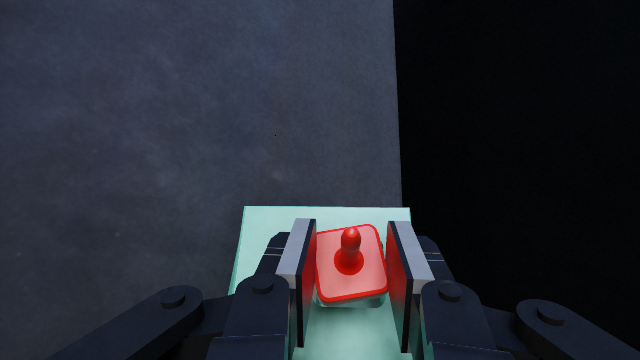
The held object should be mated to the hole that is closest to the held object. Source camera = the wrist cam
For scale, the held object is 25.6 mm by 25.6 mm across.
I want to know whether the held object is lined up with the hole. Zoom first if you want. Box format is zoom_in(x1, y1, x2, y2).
zoom_in(270, 200, 430, 360)
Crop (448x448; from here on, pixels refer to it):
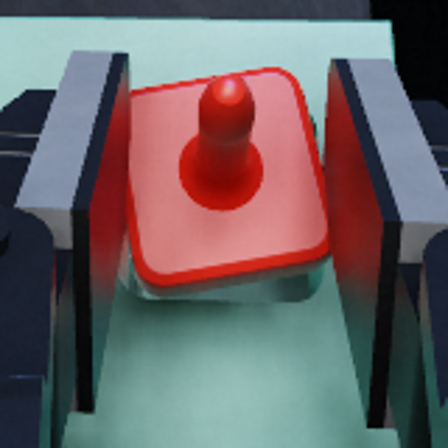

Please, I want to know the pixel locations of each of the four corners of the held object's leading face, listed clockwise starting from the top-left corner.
[108, 110], [292, 79], [339, 268], [137, 304]

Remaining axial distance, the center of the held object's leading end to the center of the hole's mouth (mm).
Unclear when looking along the axis: about 13 to 29 mm. A look from the side would settle it.

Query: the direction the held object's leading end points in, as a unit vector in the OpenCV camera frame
[0.04, 0.48, 0.88]

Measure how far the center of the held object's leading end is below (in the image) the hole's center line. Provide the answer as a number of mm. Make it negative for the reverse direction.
3

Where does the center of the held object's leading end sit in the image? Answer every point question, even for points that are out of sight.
[218, 186]

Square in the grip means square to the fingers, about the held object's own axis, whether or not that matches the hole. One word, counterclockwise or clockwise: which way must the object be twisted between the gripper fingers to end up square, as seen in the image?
clockwise

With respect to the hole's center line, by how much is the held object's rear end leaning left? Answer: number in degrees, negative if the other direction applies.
-1

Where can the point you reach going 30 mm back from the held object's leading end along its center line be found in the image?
[226, 109]

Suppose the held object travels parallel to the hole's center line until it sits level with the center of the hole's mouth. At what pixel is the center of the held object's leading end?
[217, 216]

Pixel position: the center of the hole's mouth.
[220, 196]

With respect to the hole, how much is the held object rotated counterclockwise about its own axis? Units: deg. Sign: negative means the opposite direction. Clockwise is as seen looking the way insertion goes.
11
